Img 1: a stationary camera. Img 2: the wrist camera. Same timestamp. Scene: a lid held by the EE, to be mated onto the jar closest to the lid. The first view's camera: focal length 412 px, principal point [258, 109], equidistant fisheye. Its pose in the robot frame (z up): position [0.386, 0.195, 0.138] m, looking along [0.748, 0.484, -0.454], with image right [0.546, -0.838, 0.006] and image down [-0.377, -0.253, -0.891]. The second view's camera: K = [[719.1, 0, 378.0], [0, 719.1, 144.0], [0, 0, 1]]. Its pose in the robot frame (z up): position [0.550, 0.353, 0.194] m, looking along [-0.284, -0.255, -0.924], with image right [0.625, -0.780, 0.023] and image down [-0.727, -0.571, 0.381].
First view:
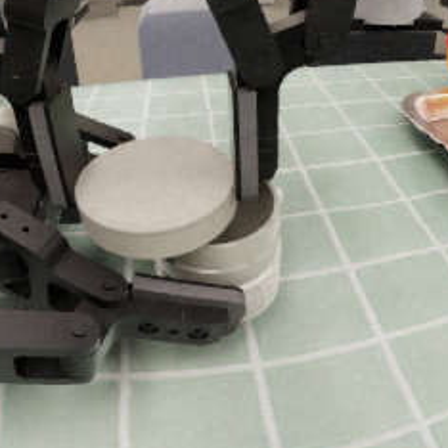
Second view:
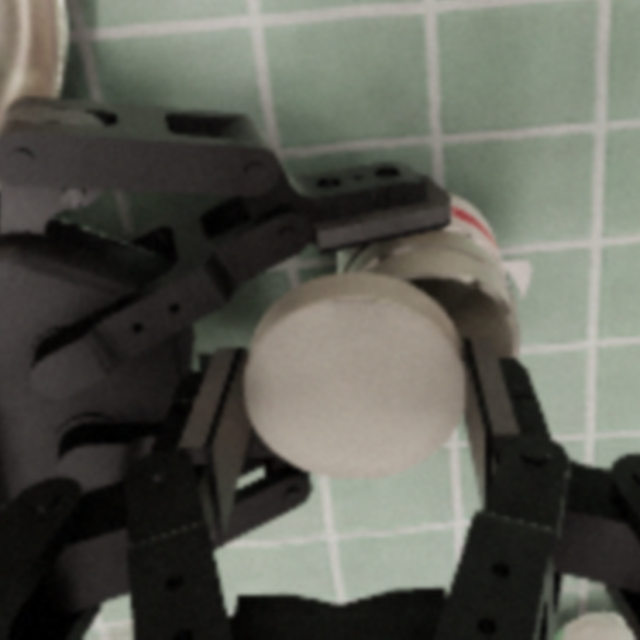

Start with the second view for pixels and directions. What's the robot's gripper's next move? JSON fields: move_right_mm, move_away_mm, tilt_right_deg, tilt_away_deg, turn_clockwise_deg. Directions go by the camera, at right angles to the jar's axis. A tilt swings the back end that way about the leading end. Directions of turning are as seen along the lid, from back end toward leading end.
{"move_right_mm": 18.6, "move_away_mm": -1.7, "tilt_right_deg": 1, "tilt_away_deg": 1, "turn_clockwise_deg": 0}

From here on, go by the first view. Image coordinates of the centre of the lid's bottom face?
[158, 203]

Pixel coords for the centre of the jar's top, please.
[213, 200]

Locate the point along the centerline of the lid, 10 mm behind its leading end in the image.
[154, 179]

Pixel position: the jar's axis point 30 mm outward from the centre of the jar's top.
[208, 124]

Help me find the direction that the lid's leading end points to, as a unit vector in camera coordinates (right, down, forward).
[0.01, 0.90, 0.44]

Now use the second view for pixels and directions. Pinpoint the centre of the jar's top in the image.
[429, 348]

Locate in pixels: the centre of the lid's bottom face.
[356, 363]

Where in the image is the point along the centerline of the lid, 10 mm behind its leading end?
[355, 391]

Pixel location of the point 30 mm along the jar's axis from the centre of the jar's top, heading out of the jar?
[442, 439]

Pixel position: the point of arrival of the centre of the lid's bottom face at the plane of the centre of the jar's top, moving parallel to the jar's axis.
[356, 359]

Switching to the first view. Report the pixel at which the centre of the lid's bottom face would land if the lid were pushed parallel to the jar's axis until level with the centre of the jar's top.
[159, 207]

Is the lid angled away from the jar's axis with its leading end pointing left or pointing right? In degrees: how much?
1° right
